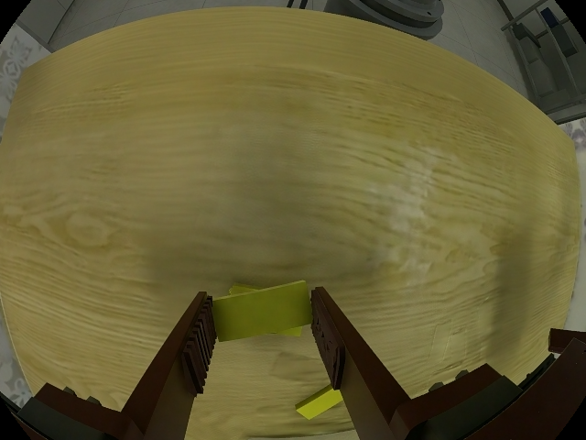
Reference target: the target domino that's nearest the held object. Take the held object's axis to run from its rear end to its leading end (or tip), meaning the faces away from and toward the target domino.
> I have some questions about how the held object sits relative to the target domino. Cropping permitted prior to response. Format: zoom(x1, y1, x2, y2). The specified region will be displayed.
zoom(170, 220, 310, 360)
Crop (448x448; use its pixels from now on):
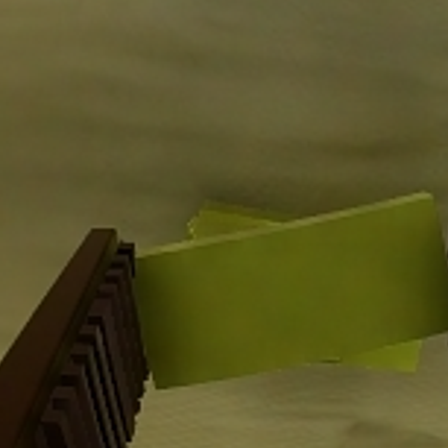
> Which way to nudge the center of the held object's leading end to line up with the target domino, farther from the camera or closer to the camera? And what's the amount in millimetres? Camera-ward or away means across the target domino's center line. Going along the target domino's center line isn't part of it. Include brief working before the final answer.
Leading end at (292, 287), target domino at (305, 313)
Gap along the axis ≈ 24.4 mm
Pushed straight on, it lands at (295, 236)
Its miss has a component of 76.9 px closer to the camera
Scale that way ≈ 5.01 px/mm
Offset = 76.9 / 5.01 = 15.3 mm
Final answer: farther, 15.3 mm
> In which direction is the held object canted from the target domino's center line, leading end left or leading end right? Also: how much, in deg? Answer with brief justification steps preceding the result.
Leading end at (292, 287)
10 mm back along its center line: (291, 304)
If it were straight, that would be at (291, 315)
The difference has a component of 0.0 px right
At about 7.37 px/mm, that's 0.0 / 7.37 = 0.0 mm
Its rear end leans asin(0.0 / 10) = 0° that way
Final answer: 0°
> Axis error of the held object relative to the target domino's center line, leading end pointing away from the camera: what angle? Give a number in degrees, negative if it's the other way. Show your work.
If it were straight, the held object would be seen about 23° from end-on
It's seen about 13° from end-on
Its rear end leans 23 - 13 = 10° closer to the camera, so its leading end points farther from the camera
Final answer: +10
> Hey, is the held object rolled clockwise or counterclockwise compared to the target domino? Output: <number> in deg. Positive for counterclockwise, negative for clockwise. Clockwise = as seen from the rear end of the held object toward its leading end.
+21
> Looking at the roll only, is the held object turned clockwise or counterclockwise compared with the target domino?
counterclockwise
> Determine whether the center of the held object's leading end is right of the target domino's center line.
no
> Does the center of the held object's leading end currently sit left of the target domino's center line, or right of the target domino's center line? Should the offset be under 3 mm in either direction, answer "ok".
ok
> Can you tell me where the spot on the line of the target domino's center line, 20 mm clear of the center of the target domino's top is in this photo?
(305, 364)
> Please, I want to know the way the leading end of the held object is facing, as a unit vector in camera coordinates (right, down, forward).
[-0.11, 0.15, 0.98]
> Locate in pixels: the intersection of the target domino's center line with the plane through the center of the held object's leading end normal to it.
(305, 376)
